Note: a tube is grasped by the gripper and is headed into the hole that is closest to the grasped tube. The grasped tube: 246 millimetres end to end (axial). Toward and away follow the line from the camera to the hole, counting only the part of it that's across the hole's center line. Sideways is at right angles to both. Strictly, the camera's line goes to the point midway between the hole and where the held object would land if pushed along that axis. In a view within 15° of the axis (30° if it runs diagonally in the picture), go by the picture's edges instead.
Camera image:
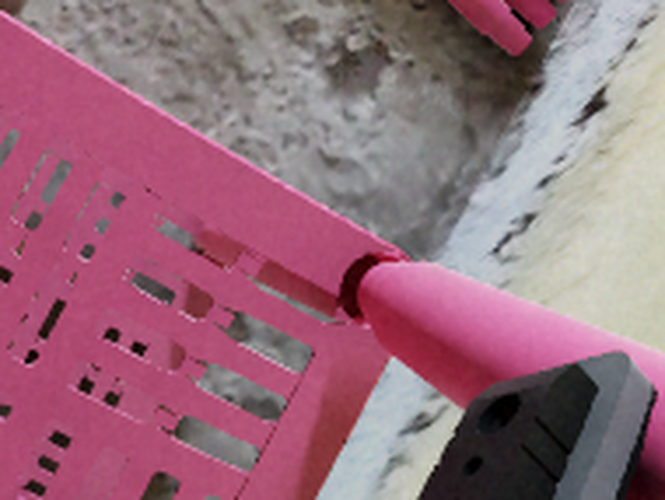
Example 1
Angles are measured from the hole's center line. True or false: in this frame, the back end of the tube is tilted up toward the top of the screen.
False
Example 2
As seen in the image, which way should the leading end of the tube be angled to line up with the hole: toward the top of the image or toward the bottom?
bottom
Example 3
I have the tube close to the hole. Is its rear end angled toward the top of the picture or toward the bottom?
Bottom
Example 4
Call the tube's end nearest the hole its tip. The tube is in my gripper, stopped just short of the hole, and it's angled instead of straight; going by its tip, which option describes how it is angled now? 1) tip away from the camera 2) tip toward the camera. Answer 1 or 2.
1
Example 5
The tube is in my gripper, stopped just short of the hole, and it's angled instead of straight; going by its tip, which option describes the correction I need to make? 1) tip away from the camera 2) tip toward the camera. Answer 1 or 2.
2
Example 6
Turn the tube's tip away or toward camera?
toward
